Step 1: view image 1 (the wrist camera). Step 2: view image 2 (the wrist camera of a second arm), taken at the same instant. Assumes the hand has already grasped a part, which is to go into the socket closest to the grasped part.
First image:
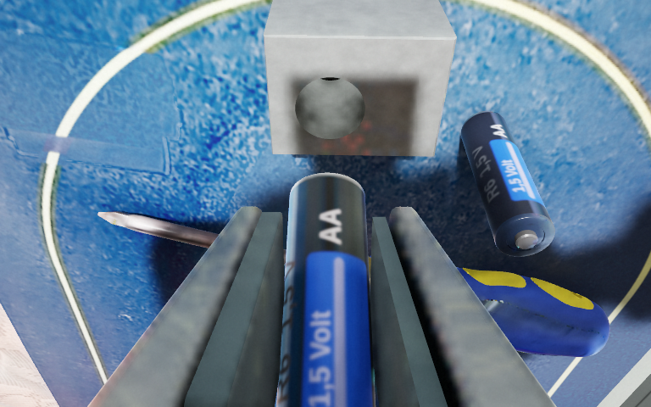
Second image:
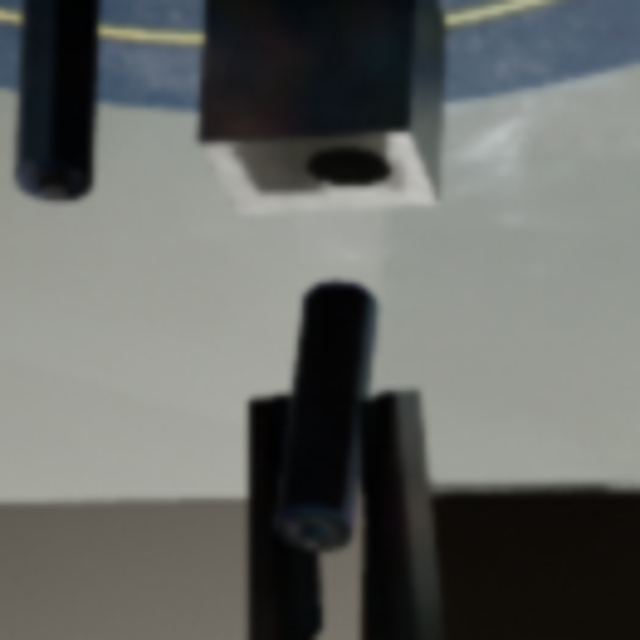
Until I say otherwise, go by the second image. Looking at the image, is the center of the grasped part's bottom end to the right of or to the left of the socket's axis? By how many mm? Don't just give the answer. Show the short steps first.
Leading end at (341, 302), socket at (349, 167)
Gap along the axis ≈ 27.2 mm
Pushed straight in, it lands at (348, 161)
Its miss has a component of 1.2 px left
Scale that way ≈ 5.38 px/mm
Offset = 1.2 / 5.38 = 0.2 mm
Final answer: 0.2 mm left

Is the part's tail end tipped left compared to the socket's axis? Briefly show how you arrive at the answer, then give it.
Leading end at (341, 302)
50 mm back along its center line: (313, 537)
If it were straight, that would be at (329, 565)
The difference has a component of 17.0 px left
At about 5.55 px/mm, that's 17.0 / 5.55 = 3.1 mm
Its tail end leans asin(3.1 / 50) = 4° that way, so its leading end points right
Final answer: Yes

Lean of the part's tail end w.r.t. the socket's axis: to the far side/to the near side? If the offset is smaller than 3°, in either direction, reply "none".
Near side

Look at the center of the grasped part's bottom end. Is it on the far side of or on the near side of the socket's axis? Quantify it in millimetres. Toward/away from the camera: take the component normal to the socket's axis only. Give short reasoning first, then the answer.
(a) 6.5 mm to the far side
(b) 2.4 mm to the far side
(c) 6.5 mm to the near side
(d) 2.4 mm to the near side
The second image: leading end at (341, 302), socket at (349, 167)
The first image: leading end at (327, 194), socket at (330, 109)
Let g be the gap along the axis, d the offset away from the second image's camera, and s the offset to the right in the second image
s ≈ -0.2 mm
In the second image it looks 23.4 mm out along the axis: 0.9 g + 0.44 d = 23.4
In the first image it looks 15.6 mm out along the axis: 0.5 g - 0.84 d - 0.22 s = 15.6
Solving: g = 27.2 mm, d = -2.4 mm
Final answer: d
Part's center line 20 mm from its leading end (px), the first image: (326, 291)
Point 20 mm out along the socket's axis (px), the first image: (329, 161)
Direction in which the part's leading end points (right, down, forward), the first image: [0.01, -0.81, 0.59]
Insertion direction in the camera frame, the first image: [0.01, -0.65, 0.76]
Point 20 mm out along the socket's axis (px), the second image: (344, 270)
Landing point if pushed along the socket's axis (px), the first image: (328, 118)
